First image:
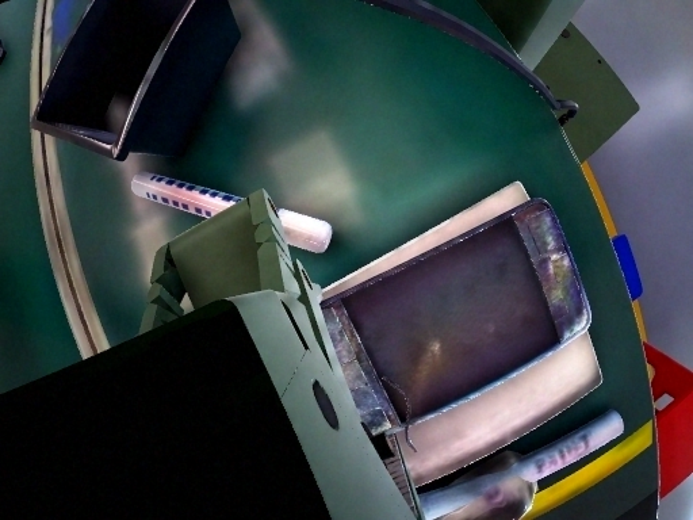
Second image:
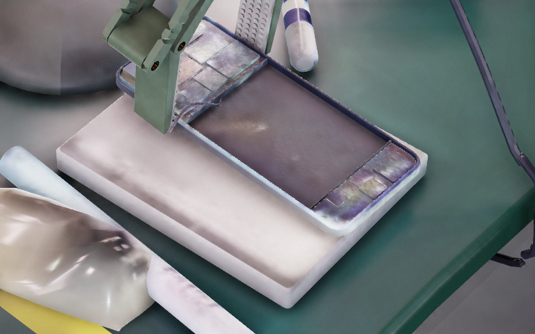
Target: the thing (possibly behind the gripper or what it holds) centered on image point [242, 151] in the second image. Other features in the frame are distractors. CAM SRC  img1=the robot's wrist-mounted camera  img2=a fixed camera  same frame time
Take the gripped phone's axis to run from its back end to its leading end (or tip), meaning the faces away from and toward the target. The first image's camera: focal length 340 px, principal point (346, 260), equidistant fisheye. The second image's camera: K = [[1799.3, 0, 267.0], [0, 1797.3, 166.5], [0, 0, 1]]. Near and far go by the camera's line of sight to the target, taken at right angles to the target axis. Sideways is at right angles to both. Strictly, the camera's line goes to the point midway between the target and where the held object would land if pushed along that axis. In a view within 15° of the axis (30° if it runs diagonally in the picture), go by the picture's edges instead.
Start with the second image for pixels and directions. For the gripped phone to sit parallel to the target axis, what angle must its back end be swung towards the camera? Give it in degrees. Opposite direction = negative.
-1.5

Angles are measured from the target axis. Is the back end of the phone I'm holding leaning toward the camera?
Yes.

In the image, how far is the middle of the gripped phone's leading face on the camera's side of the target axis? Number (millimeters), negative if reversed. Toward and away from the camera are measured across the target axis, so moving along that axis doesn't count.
-16.1

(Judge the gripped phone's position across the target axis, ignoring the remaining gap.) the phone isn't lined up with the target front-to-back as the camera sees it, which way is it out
back, away from the camera

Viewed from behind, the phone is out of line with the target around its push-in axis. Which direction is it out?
Clockwise

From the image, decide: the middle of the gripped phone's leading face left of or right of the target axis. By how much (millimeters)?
12.3 mm right

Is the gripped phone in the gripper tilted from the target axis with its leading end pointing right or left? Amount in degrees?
2.0° left

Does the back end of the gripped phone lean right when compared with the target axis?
yes
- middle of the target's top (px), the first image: (443, 367)
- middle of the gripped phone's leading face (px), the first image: (427, 337)
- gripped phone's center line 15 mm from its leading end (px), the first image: (432, 344)
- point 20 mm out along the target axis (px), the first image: (449, 382)
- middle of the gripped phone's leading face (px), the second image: (265, 124)
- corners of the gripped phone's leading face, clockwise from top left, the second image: (108, 82), (199, 18), (426, 168), (339, 243)
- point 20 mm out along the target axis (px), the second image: (243, 126)
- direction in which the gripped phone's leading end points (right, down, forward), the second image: [-0.06, 0.67, 0.74]
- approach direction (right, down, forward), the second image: [-0.03, 0.69, 0.72]
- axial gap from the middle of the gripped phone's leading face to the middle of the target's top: 5.7 mm
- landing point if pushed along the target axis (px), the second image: (265, 132)
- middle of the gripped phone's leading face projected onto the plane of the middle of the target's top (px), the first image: (426, 334)
